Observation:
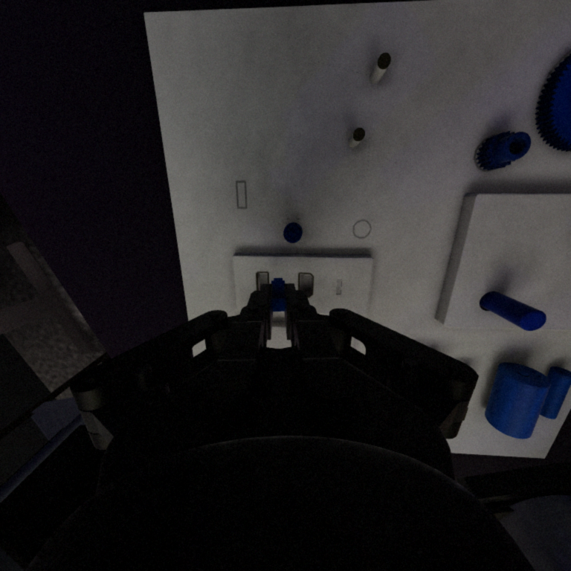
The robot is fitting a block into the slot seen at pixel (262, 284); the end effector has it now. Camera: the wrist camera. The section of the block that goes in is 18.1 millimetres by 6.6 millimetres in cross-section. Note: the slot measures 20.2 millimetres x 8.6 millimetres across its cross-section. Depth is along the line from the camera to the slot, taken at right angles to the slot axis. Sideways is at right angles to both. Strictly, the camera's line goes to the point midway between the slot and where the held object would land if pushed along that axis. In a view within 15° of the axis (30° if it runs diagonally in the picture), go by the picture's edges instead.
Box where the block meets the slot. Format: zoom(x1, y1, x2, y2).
zoom(230, 260, 330, 360)
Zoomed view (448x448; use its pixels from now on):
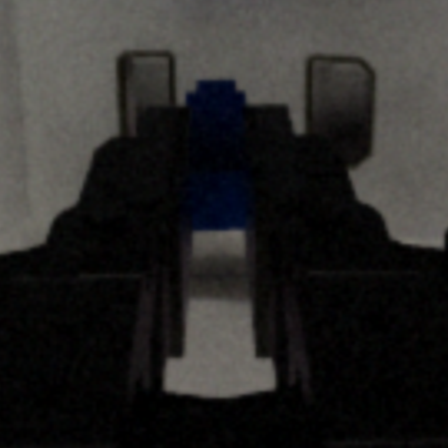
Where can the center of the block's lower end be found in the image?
[219, 128]
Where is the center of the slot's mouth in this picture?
[147, 107]
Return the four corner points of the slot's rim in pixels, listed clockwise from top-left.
[123, 56], [168, 56], [171, 157], [127, 156]
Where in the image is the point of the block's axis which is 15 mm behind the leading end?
[220, 167]
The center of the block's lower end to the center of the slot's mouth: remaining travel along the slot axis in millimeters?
23.8 mm
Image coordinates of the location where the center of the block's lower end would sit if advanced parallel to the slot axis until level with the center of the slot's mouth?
[229, 87]
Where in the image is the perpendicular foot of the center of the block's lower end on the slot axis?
[126, 151]
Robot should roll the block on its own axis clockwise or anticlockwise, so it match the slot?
clockwise
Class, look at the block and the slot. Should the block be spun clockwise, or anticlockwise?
clockwise
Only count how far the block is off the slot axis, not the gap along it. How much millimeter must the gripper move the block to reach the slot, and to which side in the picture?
13.4 mm to the left
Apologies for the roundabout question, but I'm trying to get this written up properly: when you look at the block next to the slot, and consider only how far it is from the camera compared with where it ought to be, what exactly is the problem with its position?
It's too close to the camera
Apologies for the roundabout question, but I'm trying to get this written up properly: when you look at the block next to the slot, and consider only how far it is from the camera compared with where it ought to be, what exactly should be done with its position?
Move it farther from the camera
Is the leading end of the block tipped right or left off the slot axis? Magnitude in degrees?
6.8 deg left
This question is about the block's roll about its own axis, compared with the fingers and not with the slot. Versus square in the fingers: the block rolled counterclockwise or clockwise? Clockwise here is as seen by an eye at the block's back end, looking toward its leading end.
Counterclockwise
